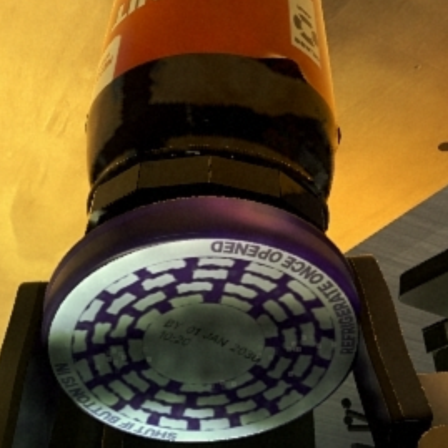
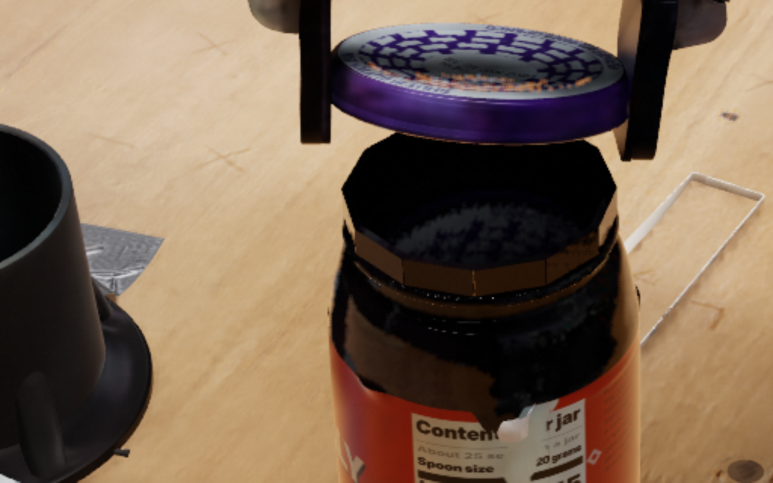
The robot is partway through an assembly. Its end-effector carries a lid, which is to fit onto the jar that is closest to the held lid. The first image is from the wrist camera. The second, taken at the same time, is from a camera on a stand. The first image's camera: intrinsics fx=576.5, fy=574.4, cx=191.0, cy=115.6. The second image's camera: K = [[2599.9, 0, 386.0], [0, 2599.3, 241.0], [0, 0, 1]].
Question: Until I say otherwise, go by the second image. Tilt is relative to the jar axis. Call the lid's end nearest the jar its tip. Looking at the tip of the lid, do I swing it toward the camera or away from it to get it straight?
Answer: Away

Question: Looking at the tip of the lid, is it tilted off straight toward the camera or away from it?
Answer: Toward

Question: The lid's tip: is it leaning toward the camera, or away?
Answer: toward

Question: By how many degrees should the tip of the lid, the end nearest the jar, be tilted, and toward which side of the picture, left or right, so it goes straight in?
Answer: 6° to the right

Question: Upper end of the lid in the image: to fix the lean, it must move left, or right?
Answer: left

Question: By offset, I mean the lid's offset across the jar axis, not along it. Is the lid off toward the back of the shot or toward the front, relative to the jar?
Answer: Toward the back

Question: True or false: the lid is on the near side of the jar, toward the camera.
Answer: False

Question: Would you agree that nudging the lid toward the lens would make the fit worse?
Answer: No
